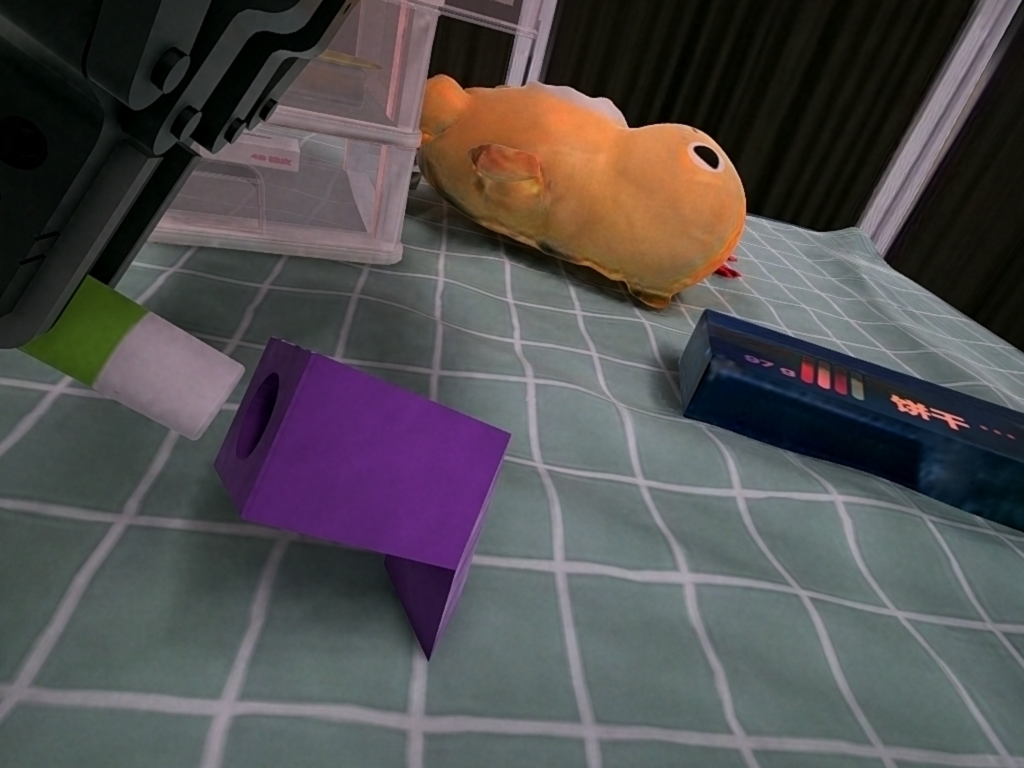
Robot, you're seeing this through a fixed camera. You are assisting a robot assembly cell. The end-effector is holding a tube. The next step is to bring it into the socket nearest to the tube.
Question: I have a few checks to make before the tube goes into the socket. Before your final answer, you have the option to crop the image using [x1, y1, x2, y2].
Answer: [0, 220, 360, 580]
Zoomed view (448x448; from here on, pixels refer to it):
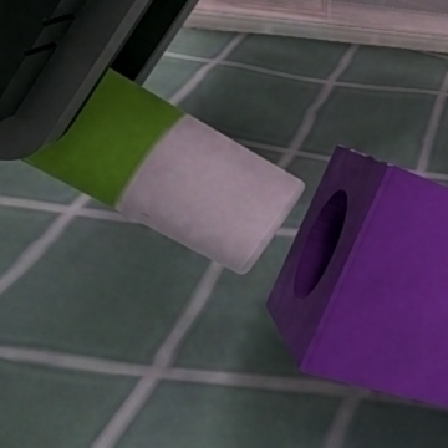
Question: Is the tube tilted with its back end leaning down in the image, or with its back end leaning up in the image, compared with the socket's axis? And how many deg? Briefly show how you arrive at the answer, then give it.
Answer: Leading end at [276, 229]
20 mm back along its center line: [144, 156]
If it were straight, that would be at [129, 180]
The difference has a component of 27.8 px up in the image
At about 7.3 px/mm, that's 27.8 / 7.3 = 3.8 mm
Its back end leans asin(3.8 / 20) = 11° that way, so its leading end points down in the image
So: 11° up
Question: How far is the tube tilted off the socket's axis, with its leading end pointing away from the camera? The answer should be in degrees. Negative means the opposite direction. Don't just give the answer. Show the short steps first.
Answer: If it were straight, the tube would be seen about 79° from end-on
It's seen about 89° from end-on
Its back end leans 89 - 79 = 10° away from the camera, so its leading end points toward the camera
So: -10
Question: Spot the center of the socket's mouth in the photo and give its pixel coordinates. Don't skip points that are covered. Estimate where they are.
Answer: [320, 244]
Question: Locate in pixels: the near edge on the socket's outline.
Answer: [335, 249]
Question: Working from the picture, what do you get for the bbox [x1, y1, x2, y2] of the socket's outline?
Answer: [293, 189, 347, 300]
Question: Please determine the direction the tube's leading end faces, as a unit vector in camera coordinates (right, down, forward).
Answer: [0.76, 0.53, 0.37]
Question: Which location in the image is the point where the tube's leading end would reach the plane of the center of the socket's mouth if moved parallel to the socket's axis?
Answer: [320, 244]
